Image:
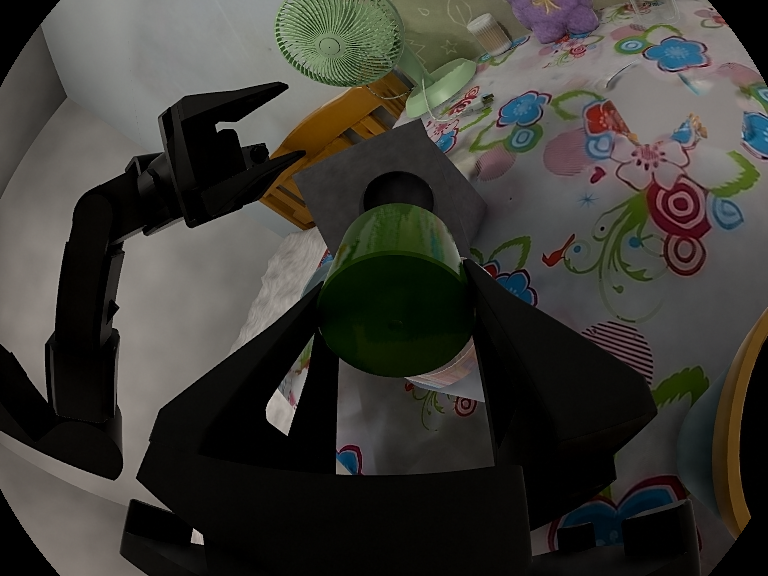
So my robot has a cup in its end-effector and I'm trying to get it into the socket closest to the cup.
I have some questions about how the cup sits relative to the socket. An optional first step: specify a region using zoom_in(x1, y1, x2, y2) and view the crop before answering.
zoom_in(240, 60, 530, 350)
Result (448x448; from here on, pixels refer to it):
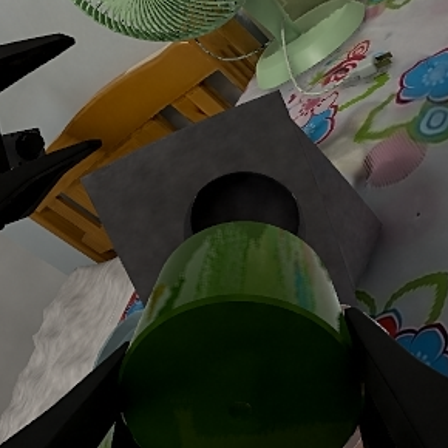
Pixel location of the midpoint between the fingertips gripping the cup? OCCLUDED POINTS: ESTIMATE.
(242, 343)
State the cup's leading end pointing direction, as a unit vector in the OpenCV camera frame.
[0.06, -0.54, 0.84]
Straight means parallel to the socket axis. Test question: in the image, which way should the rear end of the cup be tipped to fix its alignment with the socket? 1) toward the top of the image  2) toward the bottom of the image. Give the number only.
1
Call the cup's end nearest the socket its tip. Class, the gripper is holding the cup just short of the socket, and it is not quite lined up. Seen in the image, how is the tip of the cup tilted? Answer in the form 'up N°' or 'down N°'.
up 5°
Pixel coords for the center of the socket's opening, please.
(244, 232)
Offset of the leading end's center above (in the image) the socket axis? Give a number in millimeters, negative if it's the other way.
-6.7
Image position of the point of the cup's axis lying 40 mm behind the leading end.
(240, 394)
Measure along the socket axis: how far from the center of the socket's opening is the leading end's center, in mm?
Can't tell exactly when looking along the axis: probably 64 to 85 mm. A look from the side would settle it.
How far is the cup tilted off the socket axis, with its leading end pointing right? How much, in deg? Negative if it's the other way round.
1
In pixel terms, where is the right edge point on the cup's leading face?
(334, 311)
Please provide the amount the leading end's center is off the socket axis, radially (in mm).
6.7 mm
